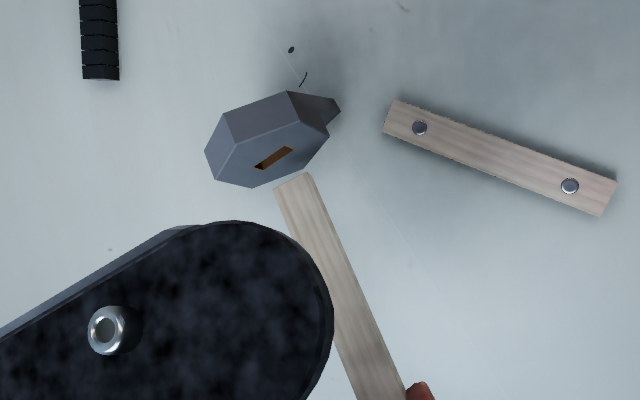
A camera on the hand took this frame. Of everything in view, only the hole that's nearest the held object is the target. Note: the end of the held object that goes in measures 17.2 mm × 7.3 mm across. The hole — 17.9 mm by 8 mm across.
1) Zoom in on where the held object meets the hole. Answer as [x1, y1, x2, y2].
[180, 100, 440, 360]
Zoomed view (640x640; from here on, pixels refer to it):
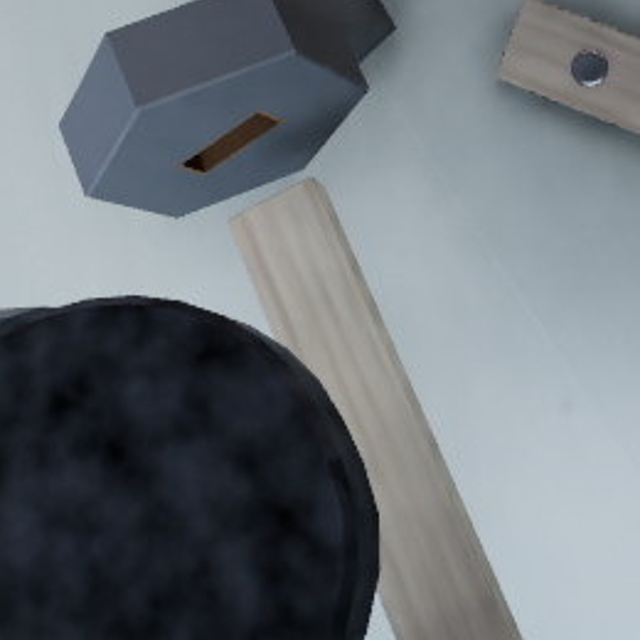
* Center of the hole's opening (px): (230, 143)
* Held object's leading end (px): (275, 202)
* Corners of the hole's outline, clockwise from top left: (180, 165), (257, 112), (280, 122), (205, 172)
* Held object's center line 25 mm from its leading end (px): (329, 328)
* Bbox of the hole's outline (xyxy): [180, 112, 280, 172]
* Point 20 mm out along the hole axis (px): (271, 239)
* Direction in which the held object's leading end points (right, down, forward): [-0.38, -0.87, 0.32]
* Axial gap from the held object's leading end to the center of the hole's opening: 1.48 cm
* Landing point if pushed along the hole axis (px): (244, 132)
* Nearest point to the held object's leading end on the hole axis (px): (260, 213)
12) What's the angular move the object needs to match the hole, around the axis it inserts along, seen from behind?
11 degrees counterclockwise
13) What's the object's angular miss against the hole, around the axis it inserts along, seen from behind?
11 degrees clockwise
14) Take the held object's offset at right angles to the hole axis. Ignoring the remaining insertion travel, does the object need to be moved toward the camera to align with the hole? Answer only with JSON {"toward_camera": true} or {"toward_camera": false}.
{"toward_camera": false}
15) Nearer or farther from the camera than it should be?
nearer
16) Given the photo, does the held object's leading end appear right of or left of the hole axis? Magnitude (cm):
0.32 cm right
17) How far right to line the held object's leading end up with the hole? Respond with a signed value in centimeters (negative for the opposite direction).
-0.32
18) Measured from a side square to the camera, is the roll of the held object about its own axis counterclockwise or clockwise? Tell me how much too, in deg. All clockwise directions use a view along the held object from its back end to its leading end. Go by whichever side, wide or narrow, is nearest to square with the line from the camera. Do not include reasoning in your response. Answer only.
13° counterclockwise
